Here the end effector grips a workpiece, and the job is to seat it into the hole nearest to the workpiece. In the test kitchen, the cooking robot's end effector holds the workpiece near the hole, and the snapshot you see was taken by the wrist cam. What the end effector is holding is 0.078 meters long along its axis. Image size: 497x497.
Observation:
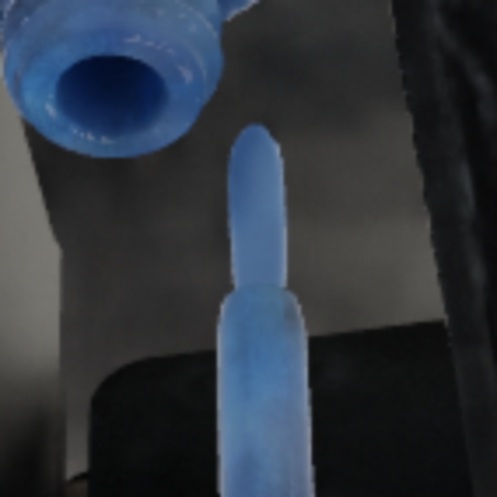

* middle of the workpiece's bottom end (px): (254, 132)
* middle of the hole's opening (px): (111, 96)
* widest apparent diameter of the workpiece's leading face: 48 px
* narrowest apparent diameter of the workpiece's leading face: 34 px
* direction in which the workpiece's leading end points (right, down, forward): [-0.07, -0.76, 0.64]
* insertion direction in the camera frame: [-0.08, -0.78, 0.62]
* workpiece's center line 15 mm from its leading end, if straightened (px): (263, 333)
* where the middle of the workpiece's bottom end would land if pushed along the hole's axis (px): (253, 112)
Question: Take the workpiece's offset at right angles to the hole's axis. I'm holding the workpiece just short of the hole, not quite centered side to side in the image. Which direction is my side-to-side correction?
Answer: Leftward.
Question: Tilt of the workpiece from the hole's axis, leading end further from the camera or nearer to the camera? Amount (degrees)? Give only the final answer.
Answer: 1 deg further
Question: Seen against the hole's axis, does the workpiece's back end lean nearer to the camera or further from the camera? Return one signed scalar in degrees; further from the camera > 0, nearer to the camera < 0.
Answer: -1
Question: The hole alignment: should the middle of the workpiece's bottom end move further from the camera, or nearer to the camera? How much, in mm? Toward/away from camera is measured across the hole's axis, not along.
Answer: 1.5 mm nearer
